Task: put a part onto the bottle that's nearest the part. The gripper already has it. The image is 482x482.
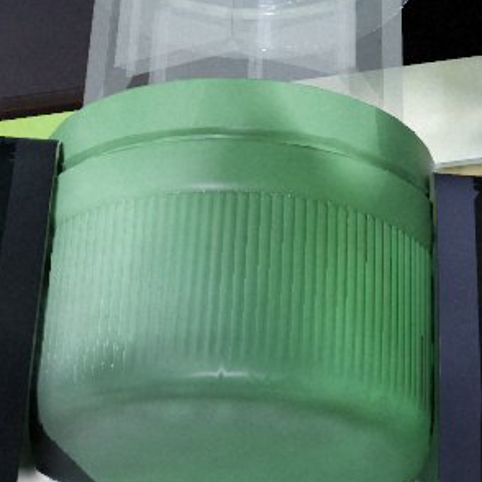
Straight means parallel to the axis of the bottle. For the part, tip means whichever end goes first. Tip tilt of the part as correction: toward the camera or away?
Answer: As correction, the tip should be tilted 4° away from the camera.
